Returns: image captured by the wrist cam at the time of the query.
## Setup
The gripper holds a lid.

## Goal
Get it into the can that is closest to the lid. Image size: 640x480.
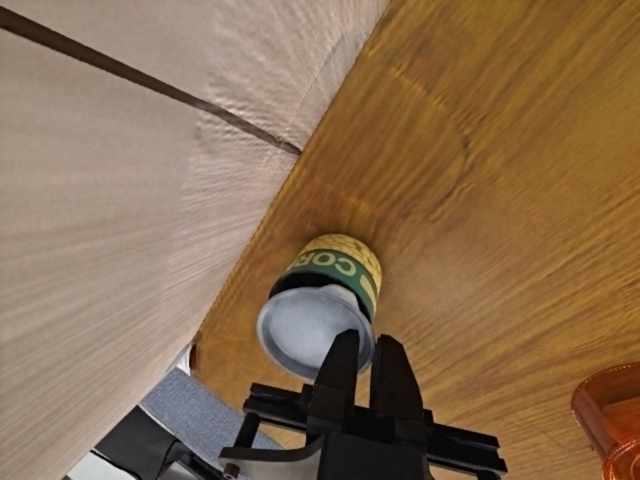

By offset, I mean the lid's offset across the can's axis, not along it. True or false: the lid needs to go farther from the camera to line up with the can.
False
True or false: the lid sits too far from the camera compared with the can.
True
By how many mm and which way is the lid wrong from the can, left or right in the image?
2.7 mm right
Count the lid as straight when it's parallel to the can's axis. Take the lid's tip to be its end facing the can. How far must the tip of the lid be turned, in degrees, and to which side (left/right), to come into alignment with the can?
5.3 degrees, right
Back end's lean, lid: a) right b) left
a
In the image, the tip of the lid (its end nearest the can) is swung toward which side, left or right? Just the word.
left
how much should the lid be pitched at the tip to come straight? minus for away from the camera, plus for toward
+3.1°
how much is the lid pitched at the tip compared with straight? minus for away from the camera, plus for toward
-3.1°
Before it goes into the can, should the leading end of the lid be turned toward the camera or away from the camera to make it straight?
toward
